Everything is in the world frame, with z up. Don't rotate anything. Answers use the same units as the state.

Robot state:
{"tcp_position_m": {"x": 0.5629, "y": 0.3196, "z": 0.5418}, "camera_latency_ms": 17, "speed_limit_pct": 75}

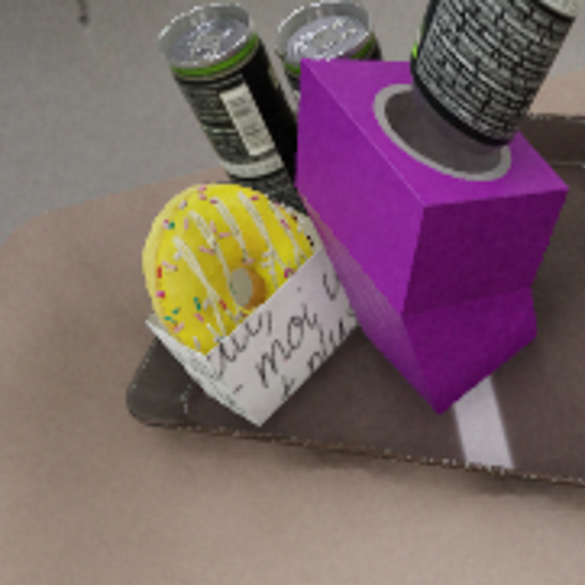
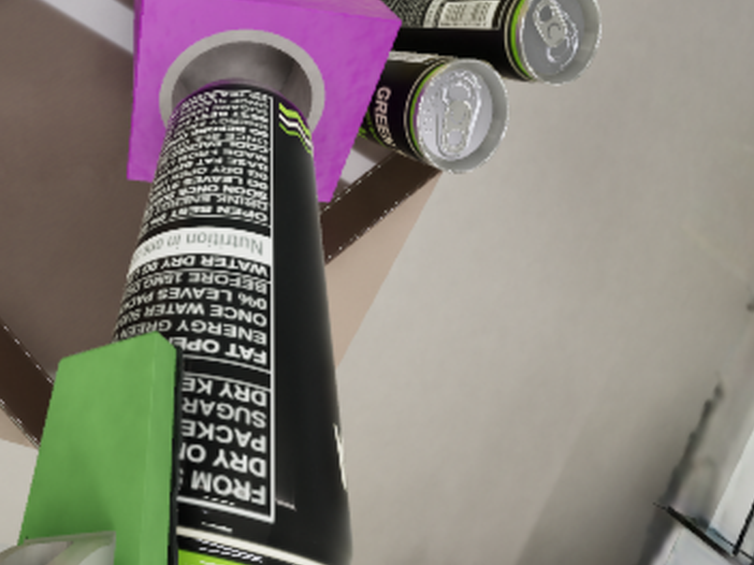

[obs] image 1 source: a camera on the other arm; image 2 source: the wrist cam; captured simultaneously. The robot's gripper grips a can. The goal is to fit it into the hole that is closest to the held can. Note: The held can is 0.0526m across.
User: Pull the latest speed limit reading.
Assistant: 75%
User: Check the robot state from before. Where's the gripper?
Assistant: {"x": 0.5629, "y": 0.3196, "z": 0.5418}
